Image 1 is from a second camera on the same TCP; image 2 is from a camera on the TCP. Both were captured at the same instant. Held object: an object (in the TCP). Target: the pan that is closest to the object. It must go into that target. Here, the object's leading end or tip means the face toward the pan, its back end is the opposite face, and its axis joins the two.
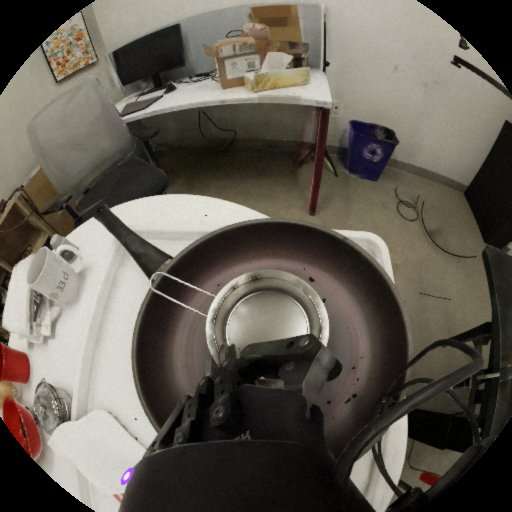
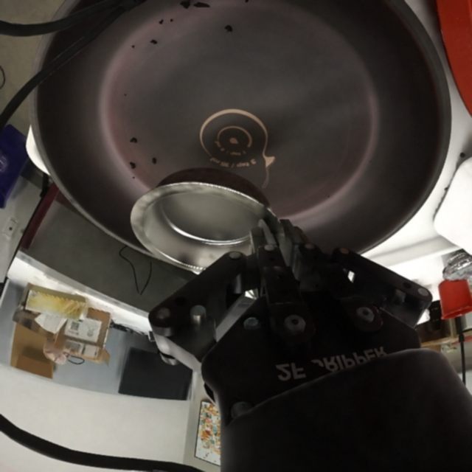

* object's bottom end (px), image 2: [211, 211]
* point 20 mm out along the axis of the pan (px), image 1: [269, 345]
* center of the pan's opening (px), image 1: [270, 347]
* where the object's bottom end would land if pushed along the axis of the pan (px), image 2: [213, 199]
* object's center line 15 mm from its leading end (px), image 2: [207, 228]

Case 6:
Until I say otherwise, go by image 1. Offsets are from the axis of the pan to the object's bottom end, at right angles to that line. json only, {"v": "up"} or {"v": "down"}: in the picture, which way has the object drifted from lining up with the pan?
{"v": "up"}

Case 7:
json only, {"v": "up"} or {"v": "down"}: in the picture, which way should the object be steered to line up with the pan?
{"v": "down"}
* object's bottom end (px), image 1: [267, 330]
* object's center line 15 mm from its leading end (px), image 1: [267, 328]
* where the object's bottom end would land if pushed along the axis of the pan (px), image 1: [268, 332]

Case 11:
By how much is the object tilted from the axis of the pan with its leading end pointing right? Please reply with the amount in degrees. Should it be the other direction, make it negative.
-2

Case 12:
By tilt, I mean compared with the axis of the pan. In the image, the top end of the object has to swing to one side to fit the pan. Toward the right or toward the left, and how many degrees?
Toward the left, 2°
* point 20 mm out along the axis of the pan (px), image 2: [220, 211]

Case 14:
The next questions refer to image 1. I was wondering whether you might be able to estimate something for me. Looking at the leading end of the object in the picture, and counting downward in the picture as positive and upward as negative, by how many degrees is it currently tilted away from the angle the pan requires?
-3°
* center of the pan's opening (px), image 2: [224, 189]
